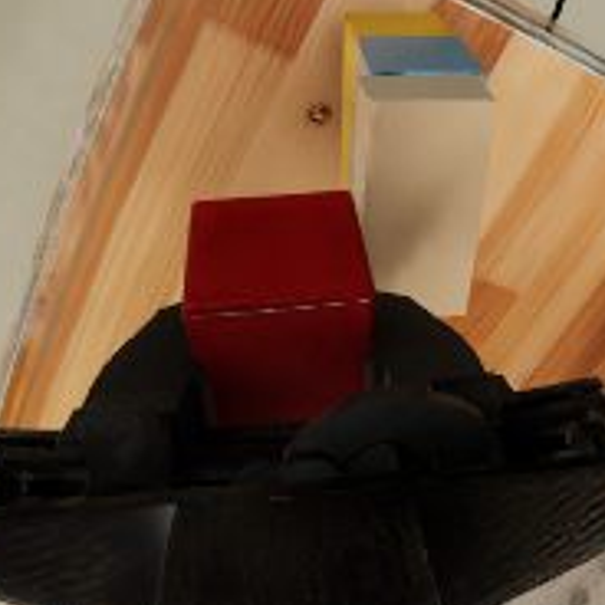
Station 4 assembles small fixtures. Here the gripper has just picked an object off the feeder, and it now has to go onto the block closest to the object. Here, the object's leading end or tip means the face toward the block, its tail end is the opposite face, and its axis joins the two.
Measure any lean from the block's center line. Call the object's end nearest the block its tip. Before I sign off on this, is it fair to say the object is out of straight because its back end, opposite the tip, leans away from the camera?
Yes
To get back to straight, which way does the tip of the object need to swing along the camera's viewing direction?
Away from the camera
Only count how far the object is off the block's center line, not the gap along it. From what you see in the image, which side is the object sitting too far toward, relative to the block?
The left
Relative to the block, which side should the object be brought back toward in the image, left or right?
Right
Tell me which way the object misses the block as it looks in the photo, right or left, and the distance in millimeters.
Left, 33.3 millimeters
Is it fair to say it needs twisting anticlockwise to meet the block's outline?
No
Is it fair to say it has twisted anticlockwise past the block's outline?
Yes
